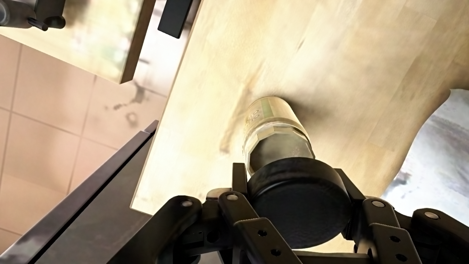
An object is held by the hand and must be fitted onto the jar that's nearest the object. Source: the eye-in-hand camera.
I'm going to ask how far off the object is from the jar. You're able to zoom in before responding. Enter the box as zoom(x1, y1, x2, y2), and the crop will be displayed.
zoom(210, 74, 400, 264)
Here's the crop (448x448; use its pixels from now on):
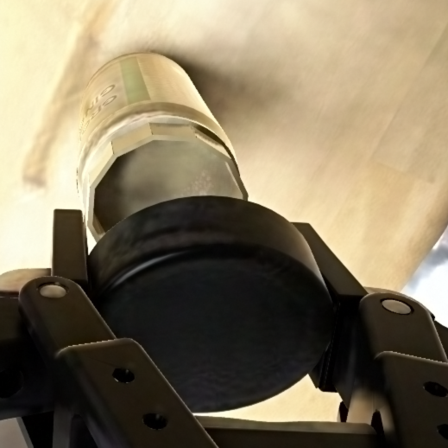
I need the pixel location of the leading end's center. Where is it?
[195, 283]
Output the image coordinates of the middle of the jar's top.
[166, 210]
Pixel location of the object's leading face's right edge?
[312, 256]
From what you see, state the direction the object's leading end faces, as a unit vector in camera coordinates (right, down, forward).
[0.02, -0.54, 0.84]
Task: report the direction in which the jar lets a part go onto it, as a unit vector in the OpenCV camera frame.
[0.02, -0.30, 0.95]
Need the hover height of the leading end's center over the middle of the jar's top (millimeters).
38.0
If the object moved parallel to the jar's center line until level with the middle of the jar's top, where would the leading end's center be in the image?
[170, 210]
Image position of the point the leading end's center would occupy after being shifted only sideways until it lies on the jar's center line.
[190, 284]
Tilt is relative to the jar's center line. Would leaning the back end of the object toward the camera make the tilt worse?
No
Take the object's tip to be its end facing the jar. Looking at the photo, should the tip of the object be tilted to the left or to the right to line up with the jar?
To the left.
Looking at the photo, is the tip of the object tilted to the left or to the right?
To the right.
